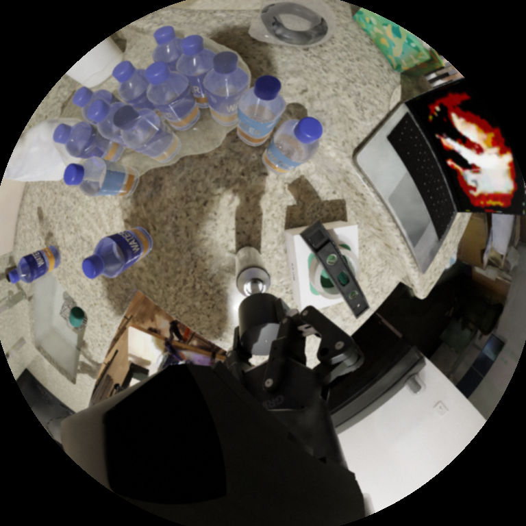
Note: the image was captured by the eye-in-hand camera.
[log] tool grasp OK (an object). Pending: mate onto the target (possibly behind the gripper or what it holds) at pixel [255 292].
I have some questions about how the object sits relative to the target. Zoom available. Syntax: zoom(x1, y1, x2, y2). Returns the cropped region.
zoom(210, 260, 310, 360)
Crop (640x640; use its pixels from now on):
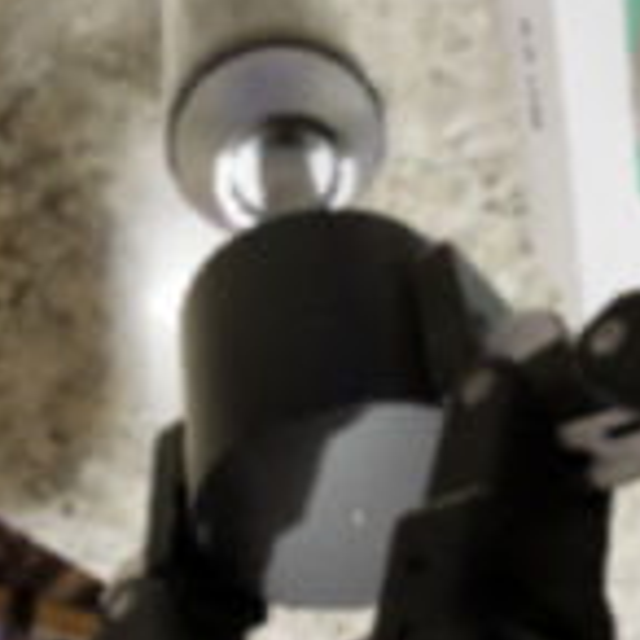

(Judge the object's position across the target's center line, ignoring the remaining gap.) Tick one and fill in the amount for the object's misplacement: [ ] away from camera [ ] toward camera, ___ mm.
Away from camera, 6.8 mm

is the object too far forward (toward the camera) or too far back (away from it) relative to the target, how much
too far back, 6.8 mm

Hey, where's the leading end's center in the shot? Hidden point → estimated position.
(319, 321)

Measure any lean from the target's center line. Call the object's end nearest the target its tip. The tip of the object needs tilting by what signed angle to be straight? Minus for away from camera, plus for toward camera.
-8.2°

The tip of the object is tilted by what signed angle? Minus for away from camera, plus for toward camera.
+8.2°

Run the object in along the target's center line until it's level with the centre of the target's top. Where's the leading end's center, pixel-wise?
(299, 235)

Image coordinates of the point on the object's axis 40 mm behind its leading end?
(352, 484)

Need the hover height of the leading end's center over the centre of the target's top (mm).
33.6 mm

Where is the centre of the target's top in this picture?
(292, 206)

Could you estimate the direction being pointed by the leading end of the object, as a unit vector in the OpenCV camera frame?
[-0.14, -0.44, 0.89]

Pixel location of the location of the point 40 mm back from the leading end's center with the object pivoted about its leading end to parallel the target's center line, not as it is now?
(353, 457)

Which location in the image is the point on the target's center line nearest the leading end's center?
(312, 290)
